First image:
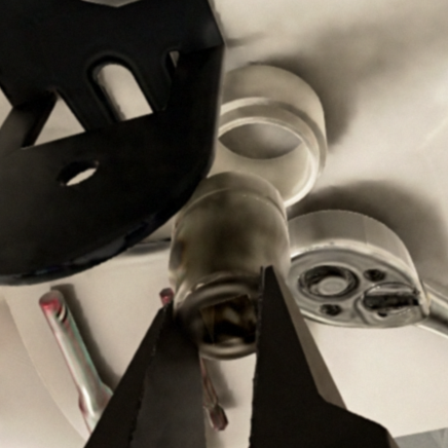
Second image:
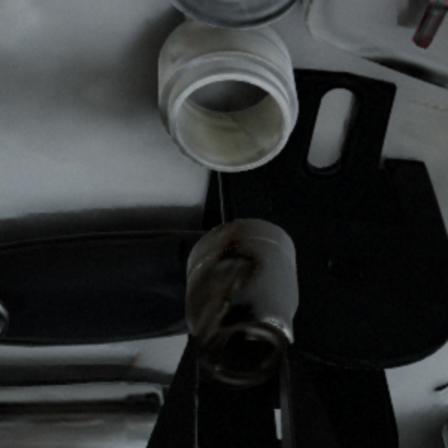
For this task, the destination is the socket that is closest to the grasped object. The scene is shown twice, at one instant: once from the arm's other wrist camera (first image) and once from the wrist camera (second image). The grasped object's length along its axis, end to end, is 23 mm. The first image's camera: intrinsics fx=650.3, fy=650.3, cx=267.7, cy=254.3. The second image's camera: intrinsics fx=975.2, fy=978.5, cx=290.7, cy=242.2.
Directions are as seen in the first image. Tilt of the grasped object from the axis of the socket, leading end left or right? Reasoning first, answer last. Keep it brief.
Leading end at (230, 221)
20 mm back along its center line: (234, 312)
If it were straight, that would be at (223, 313)
The difference has a component of 10.8 px right
At about 7.2 px/mm, that's 10.8 / 7.2 = 1.5 mm
Its tail end leans asin(1.5 / 20) = 4° that way, so its leading end points left
Answer: Left

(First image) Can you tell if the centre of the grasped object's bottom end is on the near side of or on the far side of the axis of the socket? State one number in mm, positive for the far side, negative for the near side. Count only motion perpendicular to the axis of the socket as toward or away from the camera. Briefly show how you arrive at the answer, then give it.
The first image: leading end at (230, 221), socket at (259, 166)
The second image: leading end at (240, 258), socket at (230, 125)
Let g be the gap along the axis, d the offset away from the first image's camera, and s the offset to the right in the first image
s ≈ -4.8 mm
In the first image it looks 8.8 mm out along the axis: 0.57 g + 0.82 d + 0.03 s = 8.8
In the second image it looks 23.8 mm out along the axis: 0.58 g - 0.65 d - 0.48 s = 23.8
Solving: g = 27.7 mm, d = -8.4 mm
Answer: -8.4

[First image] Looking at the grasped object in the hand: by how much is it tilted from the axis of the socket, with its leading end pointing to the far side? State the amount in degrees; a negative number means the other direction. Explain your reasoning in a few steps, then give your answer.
If it were straight, the grasped object would be seen about 40° from end-on
It's seen about 39° from end-on
Its tail end leans 40 - 39 = 1° to the near side, so its leading end points to the far side
Answer: +1

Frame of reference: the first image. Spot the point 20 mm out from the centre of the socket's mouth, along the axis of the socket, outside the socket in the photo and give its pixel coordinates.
(258, 231)

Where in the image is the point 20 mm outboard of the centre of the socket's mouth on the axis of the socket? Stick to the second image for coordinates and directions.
(238, 190)

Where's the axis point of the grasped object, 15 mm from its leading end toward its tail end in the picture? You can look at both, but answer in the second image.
(241, 317)

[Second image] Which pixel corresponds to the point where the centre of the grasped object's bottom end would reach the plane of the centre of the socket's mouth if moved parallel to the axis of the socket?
(229, 164)

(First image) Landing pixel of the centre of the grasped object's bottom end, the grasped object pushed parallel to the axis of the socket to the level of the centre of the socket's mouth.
(236, 129)

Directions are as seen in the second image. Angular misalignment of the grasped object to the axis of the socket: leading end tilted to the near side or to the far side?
Far side

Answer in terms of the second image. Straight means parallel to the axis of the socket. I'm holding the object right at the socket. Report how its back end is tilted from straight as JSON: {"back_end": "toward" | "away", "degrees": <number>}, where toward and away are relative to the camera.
{"back_end": "toward", "degrees": 2}
